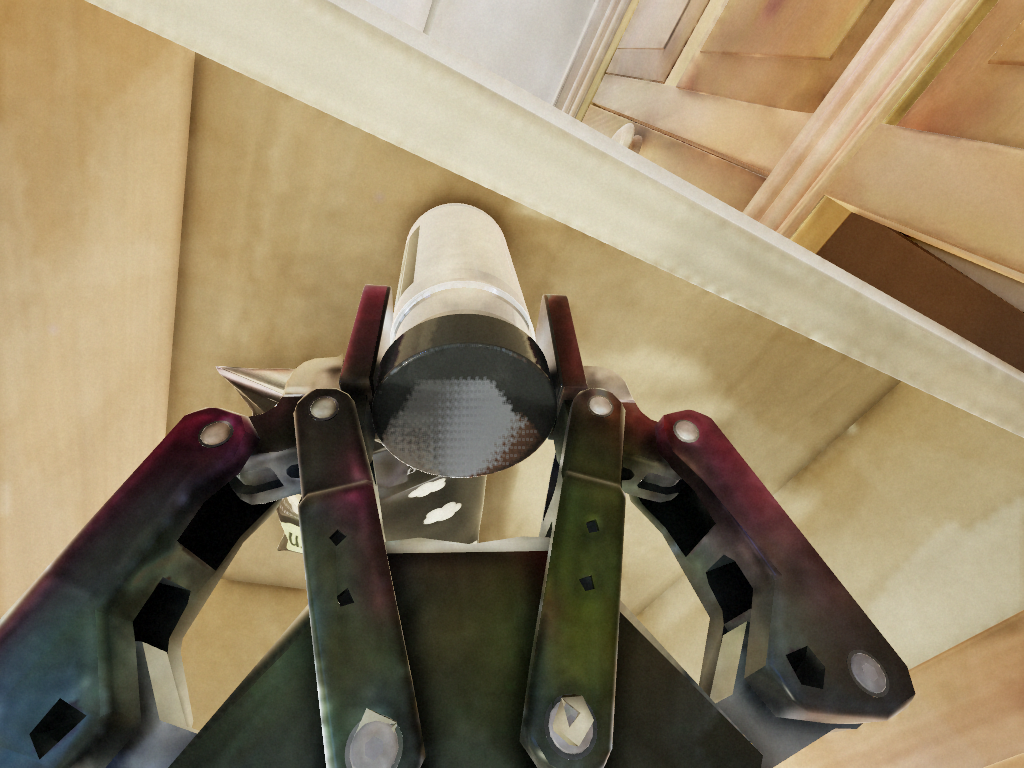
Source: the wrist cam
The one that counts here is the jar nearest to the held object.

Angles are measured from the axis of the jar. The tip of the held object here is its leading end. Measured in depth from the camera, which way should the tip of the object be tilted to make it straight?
Away from the camera
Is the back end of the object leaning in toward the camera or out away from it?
away
